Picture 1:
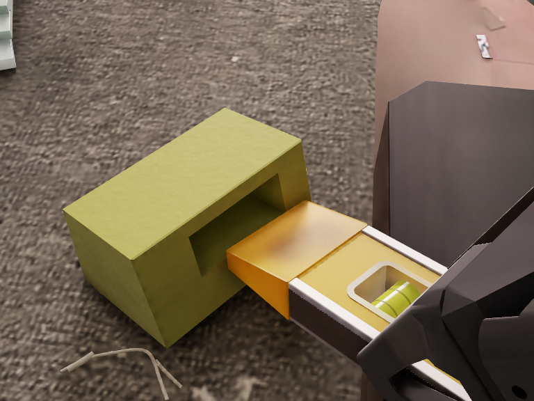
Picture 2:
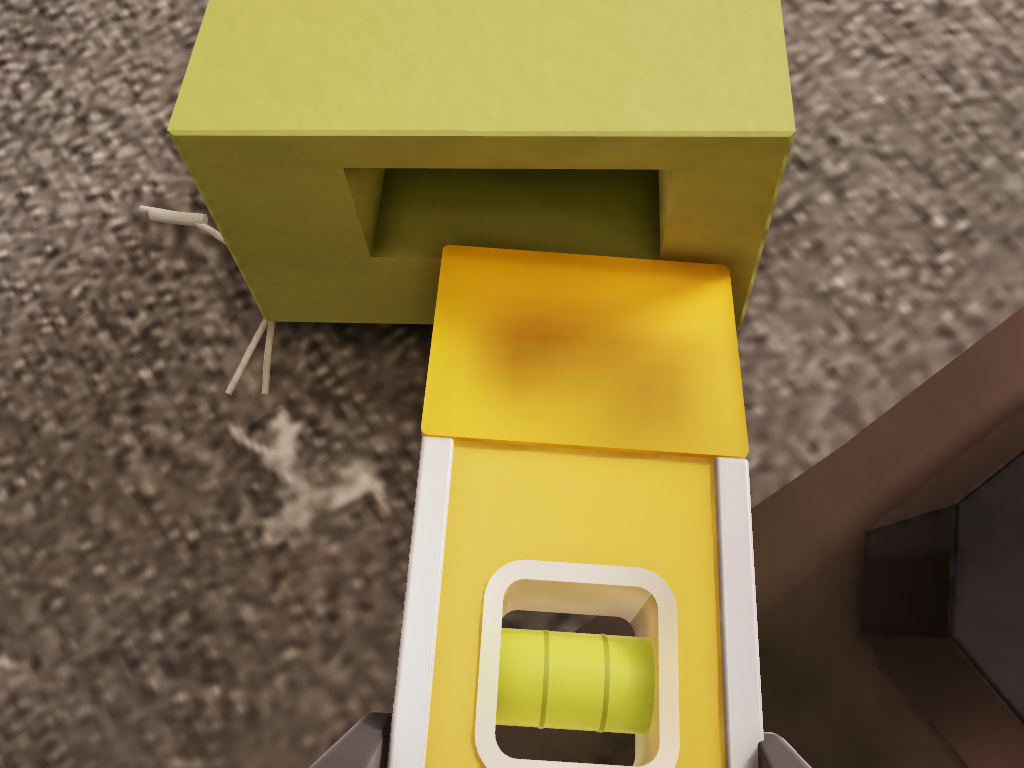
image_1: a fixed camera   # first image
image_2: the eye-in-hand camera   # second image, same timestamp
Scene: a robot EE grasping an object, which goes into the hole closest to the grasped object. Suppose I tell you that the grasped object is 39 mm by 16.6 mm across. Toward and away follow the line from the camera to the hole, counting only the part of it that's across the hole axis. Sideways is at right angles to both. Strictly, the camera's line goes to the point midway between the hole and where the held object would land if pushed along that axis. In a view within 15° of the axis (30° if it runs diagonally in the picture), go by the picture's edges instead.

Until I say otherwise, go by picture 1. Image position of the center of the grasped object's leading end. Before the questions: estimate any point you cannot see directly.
(267, 232)

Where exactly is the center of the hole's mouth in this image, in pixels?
(240, 224)

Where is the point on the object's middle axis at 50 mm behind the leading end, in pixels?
(377, 300)

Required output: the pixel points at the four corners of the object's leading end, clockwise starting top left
(224, 250), (304, 199), (305, 216), (227, 268)

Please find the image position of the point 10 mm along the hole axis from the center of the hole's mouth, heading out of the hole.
(260, 235)

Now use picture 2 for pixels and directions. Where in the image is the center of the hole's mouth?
(509, 216)

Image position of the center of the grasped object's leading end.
(583, 269)

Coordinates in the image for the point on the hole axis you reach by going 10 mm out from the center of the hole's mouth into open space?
(504, 278)

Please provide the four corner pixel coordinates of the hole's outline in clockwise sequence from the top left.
(343, 167), (672, 169), (660, 260), (370, 256)

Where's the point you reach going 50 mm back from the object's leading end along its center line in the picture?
(573, 631)

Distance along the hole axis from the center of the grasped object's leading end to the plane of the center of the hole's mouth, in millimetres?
0.6 mm

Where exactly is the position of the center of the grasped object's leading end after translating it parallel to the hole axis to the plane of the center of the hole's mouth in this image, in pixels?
(583, 266)

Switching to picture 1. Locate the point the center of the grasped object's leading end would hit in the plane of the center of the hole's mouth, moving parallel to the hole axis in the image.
(266, 231)

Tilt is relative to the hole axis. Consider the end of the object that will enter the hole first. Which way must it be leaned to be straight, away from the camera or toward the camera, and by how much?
Away from the camera, 3°

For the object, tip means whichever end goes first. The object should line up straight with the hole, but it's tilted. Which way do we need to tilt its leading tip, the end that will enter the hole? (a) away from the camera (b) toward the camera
a

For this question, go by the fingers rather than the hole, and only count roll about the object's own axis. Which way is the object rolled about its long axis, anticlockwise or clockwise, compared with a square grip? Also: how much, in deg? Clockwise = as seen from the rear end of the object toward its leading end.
clockwise, 5°

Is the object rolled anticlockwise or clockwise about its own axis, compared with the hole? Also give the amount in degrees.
clockwise, 6°

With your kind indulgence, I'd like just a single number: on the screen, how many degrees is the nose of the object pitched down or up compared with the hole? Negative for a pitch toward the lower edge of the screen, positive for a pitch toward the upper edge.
+2°

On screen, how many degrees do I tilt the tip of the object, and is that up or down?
2°, down

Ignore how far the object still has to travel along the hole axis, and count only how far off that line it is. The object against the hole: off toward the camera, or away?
away

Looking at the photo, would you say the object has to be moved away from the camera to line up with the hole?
No
